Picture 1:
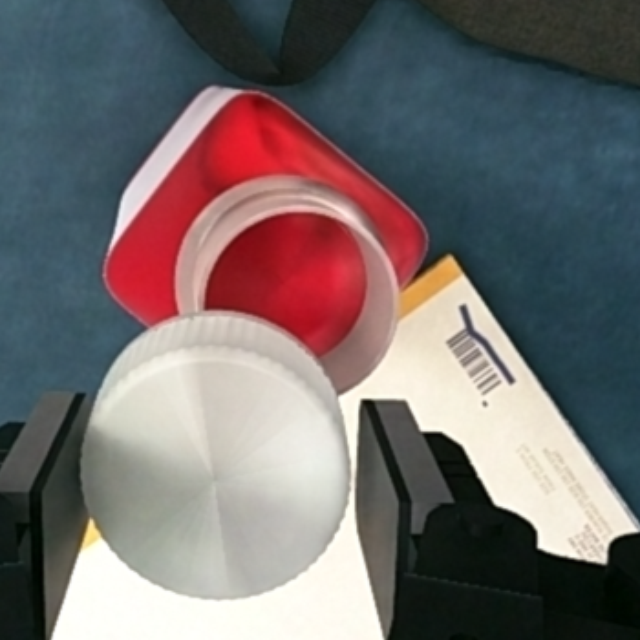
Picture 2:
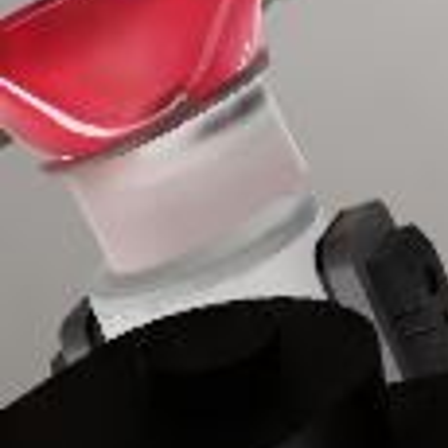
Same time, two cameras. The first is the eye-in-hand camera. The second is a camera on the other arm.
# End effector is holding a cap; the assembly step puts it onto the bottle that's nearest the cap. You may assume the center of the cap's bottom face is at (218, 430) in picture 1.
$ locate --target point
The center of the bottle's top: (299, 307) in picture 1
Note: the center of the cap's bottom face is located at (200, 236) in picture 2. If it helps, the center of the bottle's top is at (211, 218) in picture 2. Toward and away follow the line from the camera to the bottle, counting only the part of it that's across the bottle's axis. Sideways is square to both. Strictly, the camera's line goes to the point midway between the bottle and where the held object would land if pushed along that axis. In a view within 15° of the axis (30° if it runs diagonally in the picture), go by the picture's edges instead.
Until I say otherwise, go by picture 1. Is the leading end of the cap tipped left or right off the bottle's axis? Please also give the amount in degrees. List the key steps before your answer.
Leading end at (218, 430)
10 mm back along its center line: (217, 456)
If it were straight, that would be at (223, 453)
The difference has a component of 7.0 px left
At about 6.5 px/mm, that's 7.0 / 6.5 = 1.1 mm
Its tail end leans asin(1.1 / 10) = 6° that way, so its leading end points right
Final answer: Right, 6°
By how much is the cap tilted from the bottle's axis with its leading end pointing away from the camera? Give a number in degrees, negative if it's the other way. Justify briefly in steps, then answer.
Leading end at (218, 430)
10 mm back along its center line: (217, 456)
If it were straight, that would be at (223, 453)
The difference has a component of 0.3 px away from the camera
At about 6.18 px/mm, that's 0.3 / 6.18 = 0.0 mm
Its tail end leans asin(0.0 / 10) = 0° that way
Final answer: 0
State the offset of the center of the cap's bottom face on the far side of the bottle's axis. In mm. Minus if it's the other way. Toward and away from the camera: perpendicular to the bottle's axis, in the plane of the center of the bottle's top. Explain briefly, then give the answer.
Picture 1: leading end at (218, 430), bottle at (299, 307)
Picture 2: leading end at (200, 236), bottle at (211, 218)
Let g be the gap along the axis, d the offset away from picture 1's camera, and s the offset to the right in picture 1
s ≈ -19.9 mm
In picture 1 it looks 9.4 mm out along the axis: 0.27 g + 0.94 d + 0.21 s = 9.4
In picture 2 it looks 1.8 mm out along the axis: 0.98 g - 0.12 d + 0.14 s = 1.8
Solving: g = 6.2 mm, d = 12.7 mm
Final answer: 12.7
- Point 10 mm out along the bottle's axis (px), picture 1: (309, 321)
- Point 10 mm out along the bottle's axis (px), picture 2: (238, 269)
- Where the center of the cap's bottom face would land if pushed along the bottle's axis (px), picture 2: (184, 206)
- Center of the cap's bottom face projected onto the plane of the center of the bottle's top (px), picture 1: (216, 417)
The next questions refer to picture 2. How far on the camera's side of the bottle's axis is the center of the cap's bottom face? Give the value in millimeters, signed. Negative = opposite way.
-23.4
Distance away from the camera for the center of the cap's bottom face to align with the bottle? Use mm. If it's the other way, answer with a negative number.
-23.4
